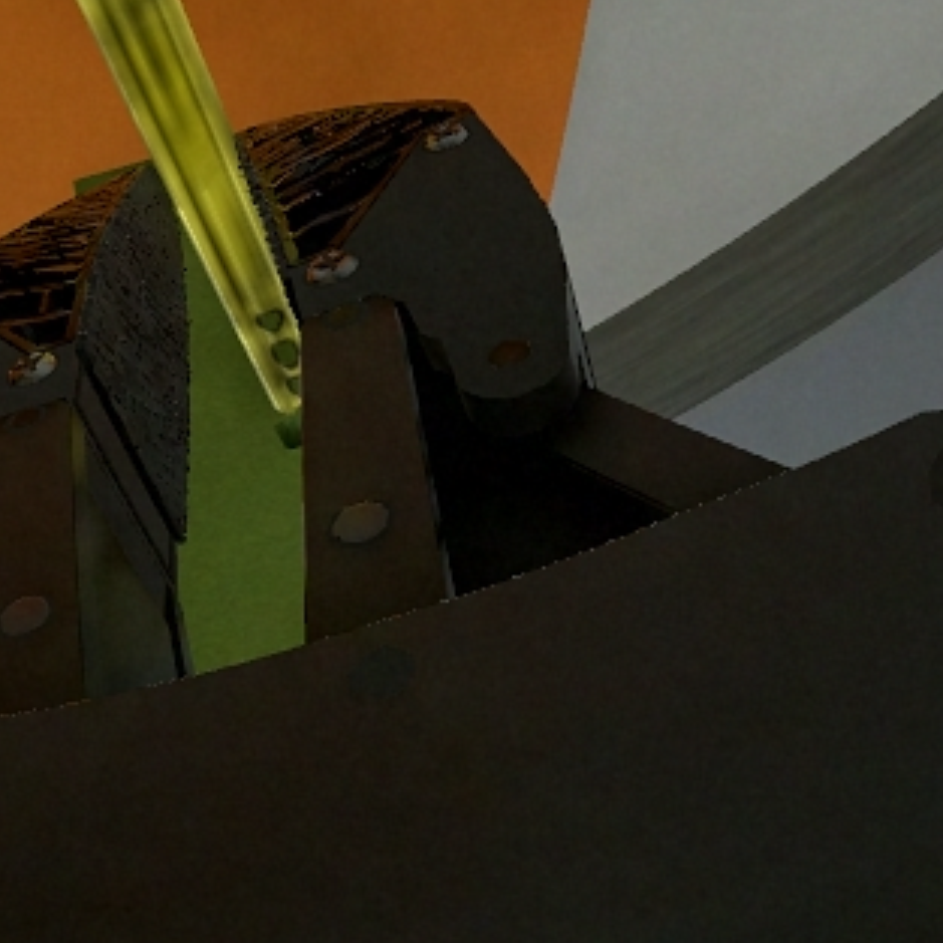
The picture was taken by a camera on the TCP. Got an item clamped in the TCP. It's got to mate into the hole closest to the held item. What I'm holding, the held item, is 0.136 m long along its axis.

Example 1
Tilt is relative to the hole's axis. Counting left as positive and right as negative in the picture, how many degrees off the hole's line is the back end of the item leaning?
6°
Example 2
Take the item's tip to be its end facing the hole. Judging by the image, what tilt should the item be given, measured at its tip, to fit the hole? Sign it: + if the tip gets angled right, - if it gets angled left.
-6°
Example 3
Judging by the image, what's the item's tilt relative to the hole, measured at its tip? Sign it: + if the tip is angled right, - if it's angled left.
6°
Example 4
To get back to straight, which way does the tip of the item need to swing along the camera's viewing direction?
Away from the camera
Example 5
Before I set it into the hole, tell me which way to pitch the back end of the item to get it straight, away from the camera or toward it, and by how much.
Toward the camera by 15°
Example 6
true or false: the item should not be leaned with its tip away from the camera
false
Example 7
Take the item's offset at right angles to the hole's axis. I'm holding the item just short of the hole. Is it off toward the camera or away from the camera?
It's off away from the camera.
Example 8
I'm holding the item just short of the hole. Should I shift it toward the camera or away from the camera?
I should shift it toward the camera.
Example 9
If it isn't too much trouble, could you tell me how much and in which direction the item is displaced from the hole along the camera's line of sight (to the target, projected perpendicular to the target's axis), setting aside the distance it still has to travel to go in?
2.4 mm away from the camera
